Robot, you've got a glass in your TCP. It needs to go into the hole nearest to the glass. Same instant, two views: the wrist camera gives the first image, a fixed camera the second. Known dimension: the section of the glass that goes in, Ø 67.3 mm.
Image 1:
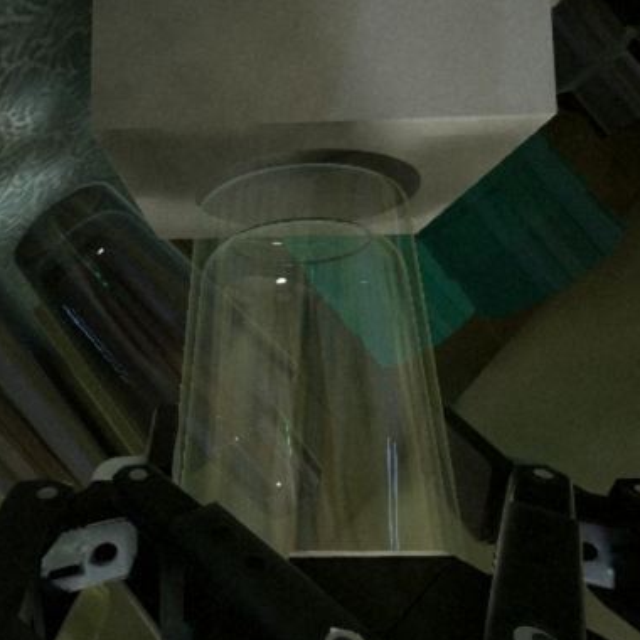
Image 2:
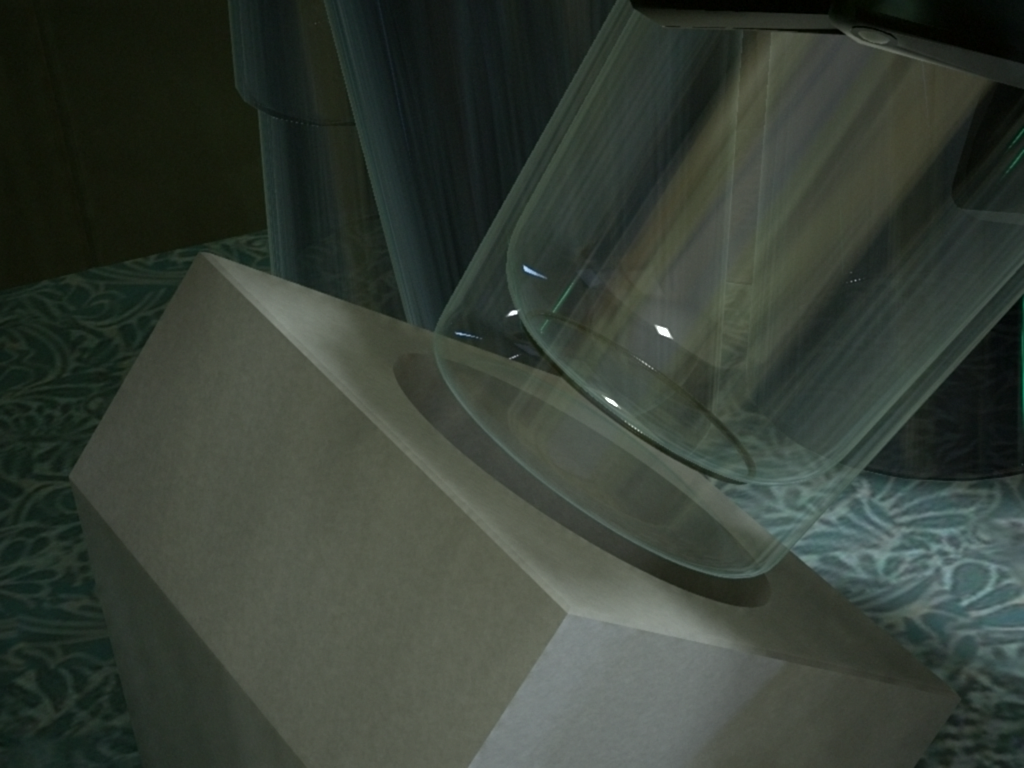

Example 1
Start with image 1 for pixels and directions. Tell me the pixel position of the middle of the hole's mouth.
x=303, y=196
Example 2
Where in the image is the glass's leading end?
x=298, y=205
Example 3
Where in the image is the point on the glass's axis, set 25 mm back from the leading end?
x=300, y=284
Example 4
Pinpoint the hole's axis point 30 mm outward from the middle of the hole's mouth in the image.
x=305, y=292
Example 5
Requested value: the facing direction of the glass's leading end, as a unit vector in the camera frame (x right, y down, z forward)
[-0.01, -0.99, 0.15]
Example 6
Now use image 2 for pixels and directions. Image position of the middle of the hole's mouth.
x=583, y=475
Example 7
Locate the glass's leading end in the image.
x=594, y=459
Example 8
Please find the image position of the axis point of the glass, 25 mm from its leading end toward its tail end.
x=686, y=329
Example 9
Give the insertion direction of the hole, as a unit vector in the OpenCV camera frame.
[-0.52, 0.83, 0.20]
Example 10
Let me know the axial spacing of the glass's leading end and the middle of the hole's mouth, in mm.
2.5
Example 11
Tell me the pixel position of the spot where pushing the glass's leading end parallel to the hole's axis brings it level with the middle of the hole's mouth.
x=585, y=473
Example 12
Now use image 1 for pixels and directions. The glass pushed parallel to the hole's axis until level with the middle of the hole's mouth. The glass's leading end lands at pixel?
x=298, y=197
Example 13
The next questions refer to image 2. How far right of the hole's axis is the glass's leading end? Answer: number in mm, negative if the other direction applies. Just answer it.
0.0
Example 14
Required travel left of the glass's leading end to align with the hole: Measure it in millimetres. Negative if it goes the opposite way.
0.0
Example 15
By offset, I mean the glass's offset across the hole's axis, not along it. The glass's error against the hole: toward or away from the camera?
Away
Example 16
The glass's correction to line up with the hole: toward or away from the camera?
Toward
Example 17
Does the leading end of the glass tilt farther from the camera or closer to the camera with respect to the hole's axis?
Farther
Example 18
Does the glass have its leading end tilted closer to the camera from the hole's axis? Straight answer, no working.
No
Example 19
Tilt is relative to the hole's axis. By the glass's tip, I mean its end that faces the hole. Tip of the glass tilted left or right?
Left
